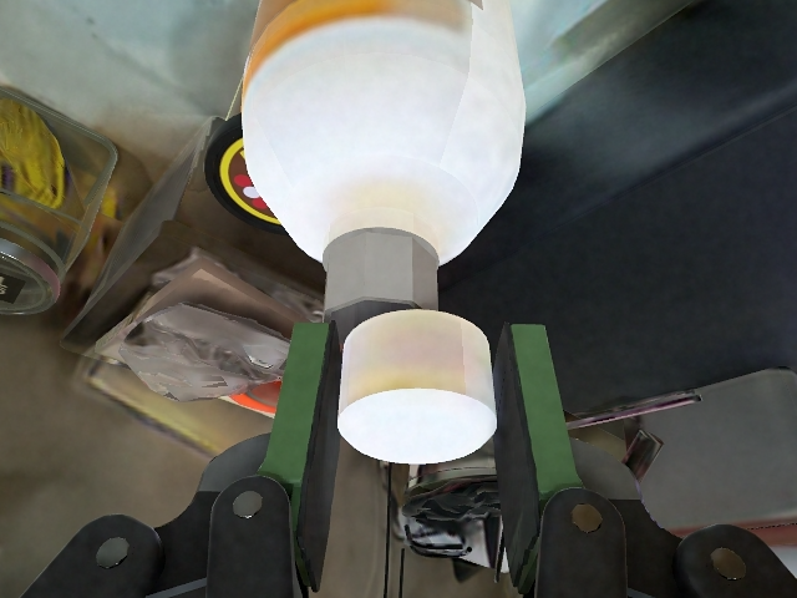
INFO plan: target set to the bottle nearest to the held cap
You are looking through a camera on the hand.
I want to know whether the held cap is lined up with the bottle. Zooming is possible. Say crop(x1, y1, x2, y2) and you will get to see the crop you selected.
crop(270, 220, 580, 530)
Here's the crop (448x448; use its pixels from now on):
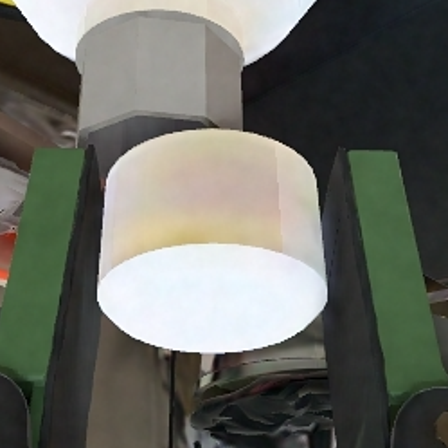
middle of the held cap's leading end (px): x=210, y=191
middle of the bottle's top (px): x=156, y=154
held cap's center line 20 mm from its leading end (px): x=212, y=310
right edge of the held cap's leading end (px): x=315, y=193
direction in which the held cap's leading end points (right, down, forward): [0.01, -0.79, 0.61]
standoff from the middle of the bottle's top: 5.8 mm
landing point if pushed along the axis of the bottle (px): x=210, y=159
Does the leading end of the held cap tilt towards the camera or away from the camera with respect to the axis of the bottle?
away
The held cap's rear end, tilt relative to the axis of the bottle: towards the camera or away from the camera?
towards
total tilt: 6 degrees
